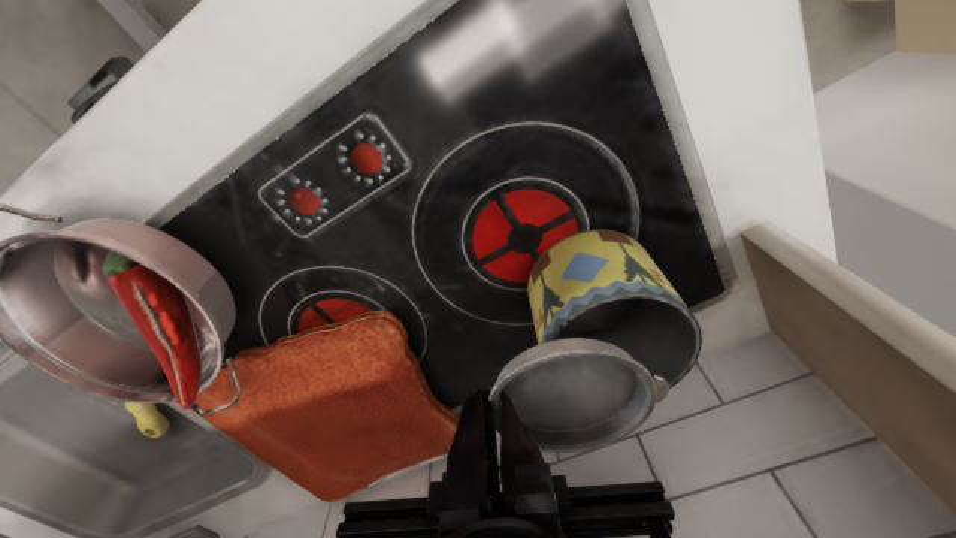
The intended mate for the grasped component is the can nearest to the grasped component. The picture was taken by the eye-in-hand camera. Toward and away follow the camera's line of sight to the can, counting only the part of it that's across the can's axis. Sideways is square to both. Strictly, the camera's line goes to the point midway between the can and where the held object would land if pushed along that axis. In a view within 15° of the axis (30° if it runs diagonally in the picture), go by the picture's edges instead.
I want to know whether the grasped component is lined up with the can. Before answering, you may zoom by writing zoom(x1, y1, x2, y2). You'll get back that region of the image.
zoom(310, 100, 740, 530)
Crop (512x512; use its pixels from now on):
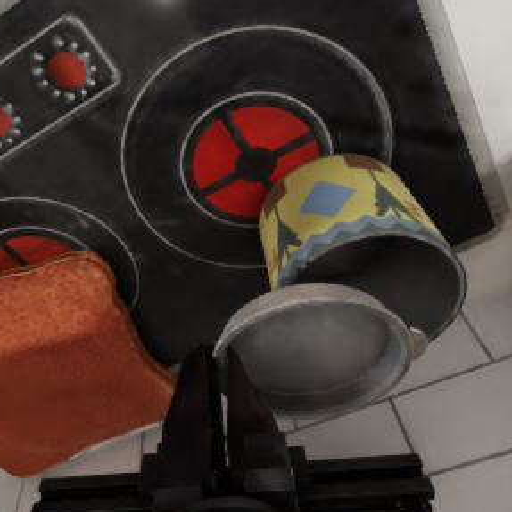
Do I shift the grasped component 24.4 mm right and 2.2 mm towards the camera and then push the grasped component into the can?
Not yet. Swing the grasped component's tail end 3 degrees towards the camera, pivoting on its leading end. Then make that move, and slide it straight in.
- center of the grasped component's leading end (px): x=305, y=342
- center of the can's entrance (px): x=370, y=305
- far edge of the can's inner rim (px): x=385, y=358
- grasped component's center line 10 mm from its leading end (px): x=311, y=368
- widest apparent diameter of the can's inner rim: 180 px
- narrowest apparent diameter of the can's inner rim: 121 px
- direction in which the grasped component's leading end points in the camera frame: [-0.01, -0.59, 0.81]
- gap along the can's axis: 6.0 mm
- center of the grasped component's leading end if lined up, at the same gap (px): x=376, y=318
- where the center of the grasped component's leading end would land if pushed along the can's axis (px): x=302, y=328
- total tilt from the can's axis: 4 degrees
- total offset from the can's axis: 24.5 mm
